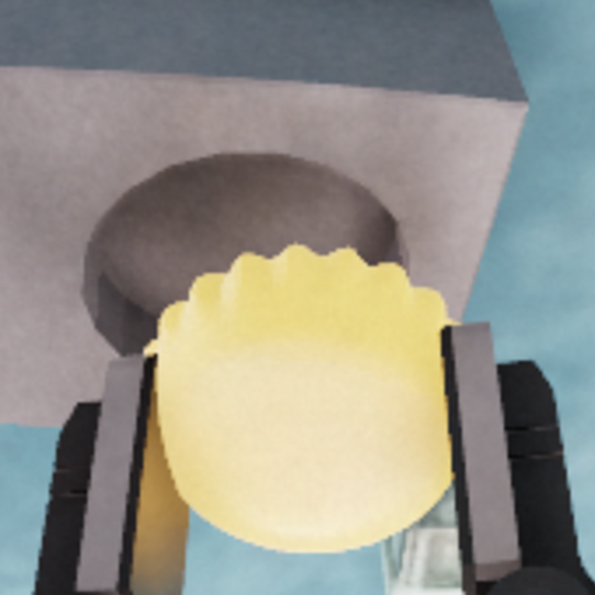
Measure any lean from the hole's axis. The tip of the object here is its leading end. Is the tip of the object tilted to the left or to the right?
The tip is tilted to the right.

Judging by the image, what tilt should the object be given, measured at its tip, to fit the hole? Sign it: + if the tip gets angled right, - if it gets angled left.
-6°

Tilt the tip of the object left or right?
Left

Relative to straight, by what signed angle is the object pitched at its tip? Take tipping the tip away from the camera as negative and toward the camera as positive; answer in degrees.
-9°

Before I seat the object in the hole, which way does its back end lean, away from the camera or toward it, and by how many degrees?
Toward the camera, by 9 degrees.

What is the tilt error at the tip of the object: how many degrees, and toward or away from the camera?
9° away from the camera

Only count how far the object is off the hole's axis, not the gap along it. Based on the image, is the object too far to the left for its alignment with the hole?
No

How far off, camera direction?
3.5 mm too far from the camera.
